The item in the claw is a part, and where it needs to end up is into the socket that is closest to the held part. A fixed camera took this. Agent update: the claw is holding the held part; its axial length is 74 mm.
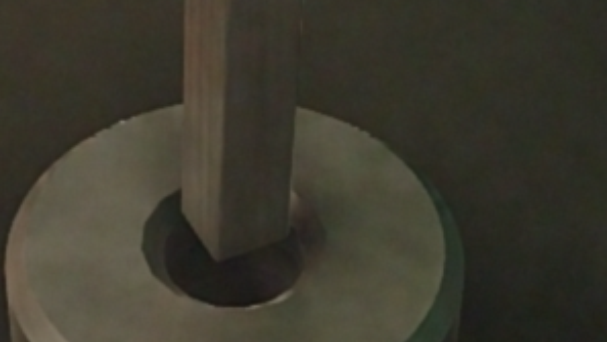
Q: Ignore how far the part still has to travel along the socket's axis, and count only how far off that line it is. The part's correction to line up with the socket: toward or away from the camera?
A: Toward
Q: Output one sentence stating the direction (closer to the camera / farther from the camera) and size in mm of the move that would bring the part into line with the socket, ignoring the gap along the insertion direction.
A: Move it 1 mm closer to the camera.
